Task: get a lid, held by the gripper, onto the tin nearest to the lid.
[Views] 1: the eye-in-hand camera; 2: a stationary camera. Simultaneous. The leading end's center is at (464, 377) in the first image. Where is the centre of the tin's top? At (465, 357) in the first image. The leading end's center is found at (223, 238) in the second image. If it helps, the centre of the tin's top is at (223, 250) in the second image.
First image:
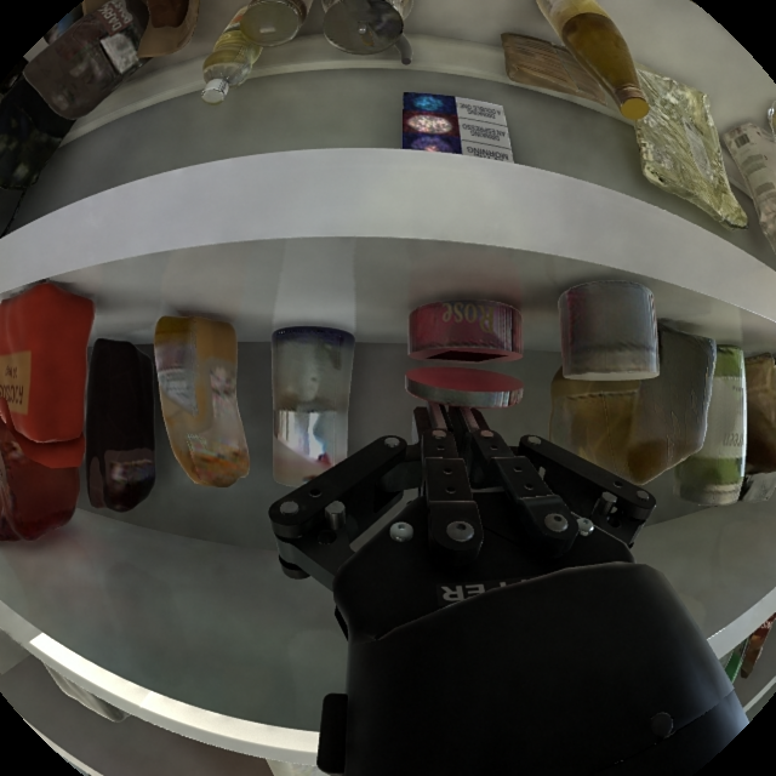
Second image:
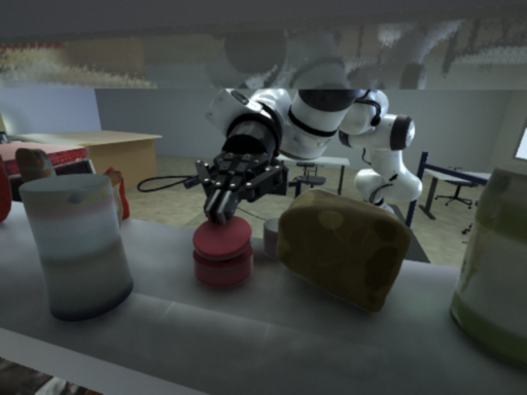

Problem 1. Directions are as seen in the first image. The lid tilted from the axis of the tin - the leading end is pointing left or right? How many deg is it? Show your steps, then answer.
Leading end at (464, 377)
10 mm back along its center line: (463, 395)
If it were straight, that would be at (464, 395)
The difference has a component of 1.5 px left
At about 1.81 px/mm, that's 1.5 / 1.81 = 0.8 mm
Its tail end leans asin(0.8 / 10) = 5° that way, so its leading end points right
Answer: Right, 5 deg

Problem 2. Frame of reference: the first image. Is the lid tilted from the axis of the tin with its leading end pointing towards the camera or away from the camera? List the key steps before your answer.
If it were straight, the lid would be seen about 86° from end-on
It's seen about 101° from end-on
Its tail end leans 101 - 86 = 15° away from the camera, so its leading end points towards the camera
Answer: Towards

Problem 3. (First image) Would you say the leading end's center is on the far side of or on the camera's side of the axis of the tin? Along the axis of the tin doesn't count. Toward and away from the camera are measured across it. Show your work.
The first image: leading end at (464, 377), tin at (465, 357)
The second image: leading end at (223, 238), tin at (223, 250)
Let g be the gap along the axis, d the offset away from the first image's camera, and s the offset to the right in the first image
s ≈ -0.4 mm
In the first image it looks 11.1 mm out along the axis: 0.99 g + 0.13 d = 11.1
In the second image it looks 13.7 mm out along the axis: 0.86 g - 0.51 d - 0.08 s = 13.7
Solving: g = 12.1 mm, d = -6.5 mm
Answer: Camera's side
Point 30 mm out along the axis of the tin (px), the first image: (465, 409)
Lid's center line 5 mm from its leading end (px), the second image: (222, 235)
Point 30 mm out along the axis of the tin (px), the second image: (222, 226)
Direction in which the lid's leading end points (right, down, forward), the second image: [0.05, 0.83, 0.55]
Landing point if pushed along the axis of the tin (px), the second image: (223, 247)
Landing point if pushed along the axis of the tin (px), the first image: (464, 355)
